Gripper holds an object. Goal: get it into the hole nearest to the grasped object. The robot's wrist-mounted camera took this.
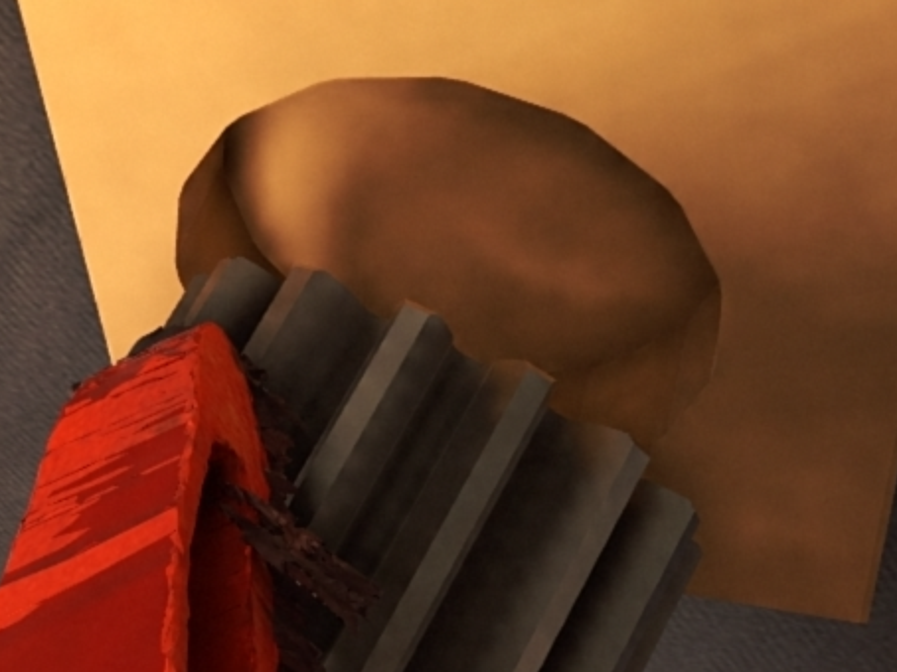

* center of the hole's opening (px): (435, 299)
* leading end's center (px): (439, 416)
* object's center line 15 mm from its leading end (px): (343, 588)
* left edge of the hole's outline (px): (174, 219)
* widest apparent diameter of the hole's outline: 557 px
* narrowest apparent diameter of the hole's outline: 387 px
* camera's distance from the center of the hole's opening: 14.1 cm
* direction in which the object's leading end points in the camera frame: [0.51, -0.83, 0.23]
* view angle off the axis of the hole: 46 deg
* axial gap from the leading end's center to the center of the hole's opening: 11.3 mm
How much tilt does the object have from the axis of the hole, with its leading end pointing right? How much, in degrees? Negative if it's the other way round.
11
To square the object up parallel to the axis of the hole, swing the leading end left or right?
left
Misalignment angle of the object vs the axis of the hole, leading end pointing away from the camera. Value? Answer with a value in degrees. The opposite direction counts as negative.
-24
